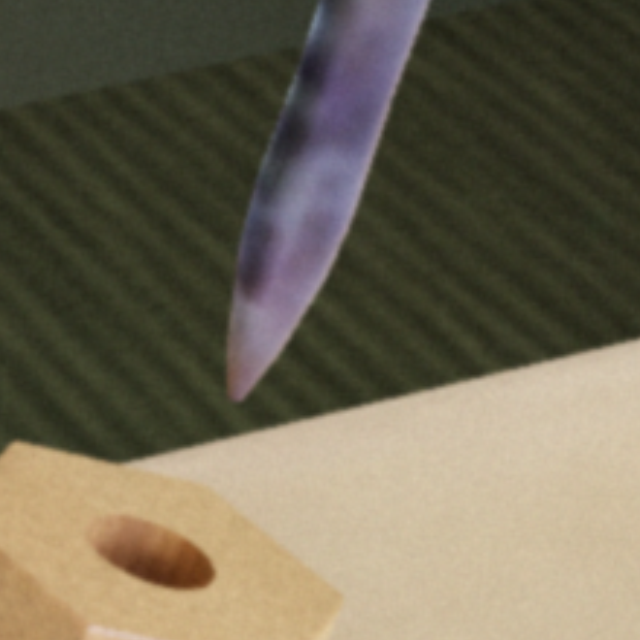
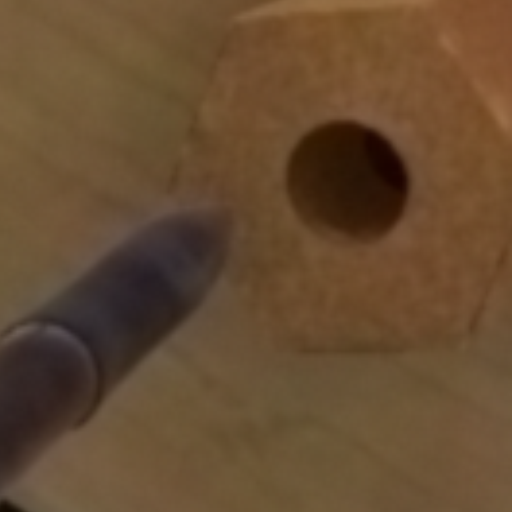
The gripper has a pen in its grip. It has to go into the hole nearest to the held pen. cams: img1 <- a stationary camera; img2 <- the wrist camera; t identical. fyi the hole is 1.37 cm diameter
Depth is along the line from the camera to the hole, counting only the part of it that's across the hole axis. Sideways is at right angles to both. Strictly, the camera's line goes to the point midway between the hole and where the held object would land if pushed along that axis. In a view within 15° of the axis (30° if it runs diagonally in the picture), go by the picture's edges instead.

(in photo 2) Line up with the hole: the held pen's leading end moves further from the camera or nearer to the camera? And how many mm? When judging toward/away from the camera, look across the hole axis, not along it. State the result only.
5.3 mm nearer
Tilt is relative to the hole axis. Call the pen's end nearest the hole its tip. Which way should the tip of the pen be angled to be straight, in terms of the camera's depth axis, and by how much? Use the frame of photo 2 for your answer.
Toward the camera, 5°
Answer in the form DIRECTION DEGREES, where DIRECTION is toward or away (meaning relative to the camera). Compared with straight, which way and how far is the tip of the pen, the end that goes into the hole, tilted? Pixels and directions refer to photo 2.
away 5
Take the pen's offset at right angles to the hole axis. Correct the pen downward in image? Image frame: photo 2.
Yes
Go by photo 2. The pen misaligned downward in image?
No
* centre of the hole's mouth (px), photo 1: (149, 551)
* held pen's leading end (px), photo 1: (235, 397)
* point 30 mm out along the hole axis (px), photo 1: (259, 284)
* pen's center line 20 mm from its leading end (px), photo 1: (296, 223)
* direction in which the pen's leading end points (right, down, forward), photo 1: [-0.28, 0.83, 0.48]
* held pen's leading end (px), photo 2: (227, 211)
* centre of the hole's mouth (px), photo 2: (346, 184)
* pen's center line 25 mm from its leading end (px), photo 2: (146, 284)
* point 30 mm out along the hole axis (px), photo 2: (229, 257)
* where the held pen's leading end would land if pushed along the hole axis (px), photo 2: (288, 176)
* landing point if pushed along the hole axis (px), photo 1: (178, 535)
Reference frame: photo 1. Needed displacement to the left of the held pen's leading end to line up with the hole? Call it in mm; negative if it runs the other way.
+1.9
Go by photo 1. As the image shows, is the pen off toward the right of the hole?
Yes
